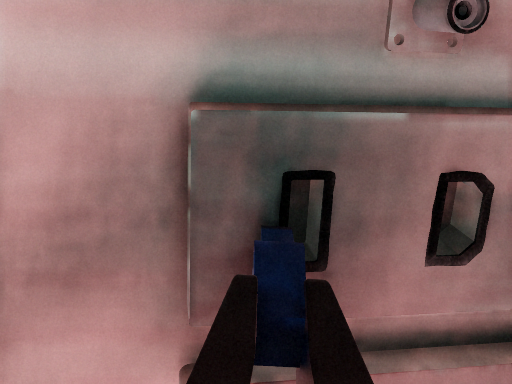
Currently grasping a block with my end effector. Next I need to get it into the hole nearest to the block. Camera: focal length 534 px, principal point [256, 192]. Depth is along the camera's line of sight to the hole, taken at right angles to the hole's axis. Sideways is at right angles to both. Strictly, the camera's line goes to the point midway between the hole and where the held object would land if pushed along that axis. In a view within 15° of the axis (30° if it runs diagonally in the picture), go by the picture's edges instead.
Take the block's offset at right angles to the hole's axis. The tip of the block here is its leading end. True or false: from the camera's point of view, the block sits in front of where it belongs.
False

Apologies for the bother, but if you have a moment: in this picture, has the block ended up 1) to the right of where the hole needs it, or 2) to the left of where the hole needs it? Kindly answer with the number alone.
2

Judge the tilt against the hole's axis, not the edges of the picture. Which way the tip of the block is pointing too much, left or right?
It points too much to the right.

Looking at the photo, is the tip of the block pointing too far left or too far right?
It's pointing too far right.
